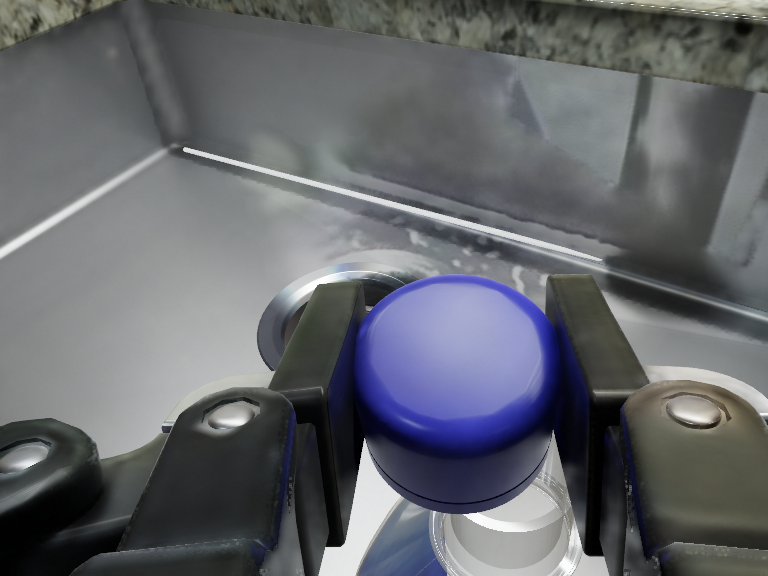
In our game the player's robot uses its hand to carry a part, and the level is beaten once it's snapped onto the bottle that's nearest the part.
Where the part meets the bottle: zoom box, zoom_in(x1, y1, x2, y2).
zoom_in(260, 136, 700, 576)
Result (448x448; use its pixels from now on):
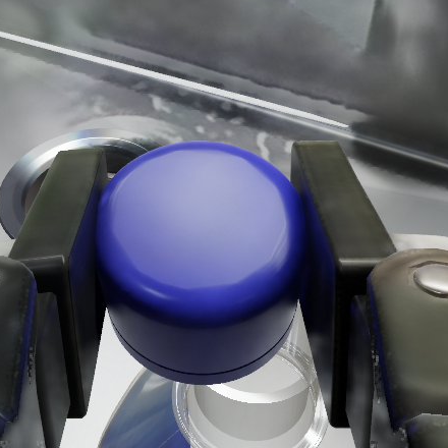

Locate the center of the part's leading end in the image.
(200, 293)

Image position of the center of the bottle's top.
(252, 336)

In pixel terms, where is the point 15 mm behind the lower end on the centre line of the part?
(198, 242)

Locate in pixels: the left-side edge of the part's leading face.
(108, 290)

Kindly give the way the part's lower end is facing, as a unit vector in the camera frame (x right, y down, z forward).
[0.10, 0.65, 0.75]

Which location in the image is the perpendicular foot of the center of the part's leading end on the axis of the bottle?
(254, 281)

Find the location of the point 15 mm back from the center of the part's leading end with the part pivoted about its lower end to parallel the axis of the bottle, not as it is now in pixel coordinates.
(197, 231)

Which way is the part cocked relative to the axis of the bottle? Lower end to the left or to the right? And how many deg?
0.8° left

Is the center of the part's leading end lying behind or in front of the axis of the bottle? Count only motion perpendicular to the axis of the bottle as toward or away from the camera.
in front

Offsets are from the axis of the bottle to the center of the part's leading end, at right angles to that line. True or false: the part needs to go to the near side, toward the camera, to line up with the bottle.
False

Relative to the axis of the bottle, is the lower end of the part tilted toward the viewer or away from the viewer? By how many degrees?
7.8° away

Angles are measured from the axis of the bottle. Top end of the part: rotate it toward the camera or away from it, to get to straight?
Away
